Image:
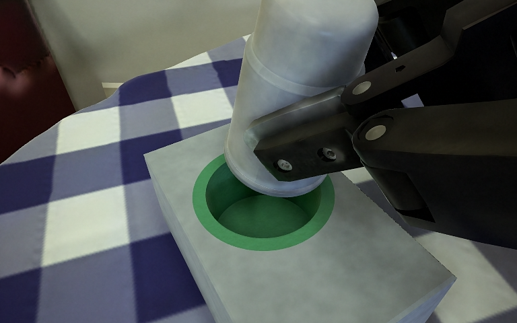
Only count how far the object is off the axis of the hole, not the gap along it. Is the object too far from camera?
Yes
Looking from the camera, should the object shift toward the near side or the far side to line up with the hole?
Near side
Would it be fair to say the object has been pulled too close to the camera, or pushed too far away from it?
pushed
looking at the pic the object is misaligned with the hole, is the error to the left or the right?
to the right
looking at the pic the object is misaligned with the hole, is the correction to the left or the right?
to the left
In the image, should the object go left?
Yes
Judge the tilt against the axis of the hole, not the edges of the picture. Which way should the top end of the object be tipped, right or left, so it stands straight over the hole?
It should be tipped left.
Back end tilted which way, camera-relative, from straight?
Toward the camera.
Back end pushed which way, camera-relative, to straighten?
Away from the camera.
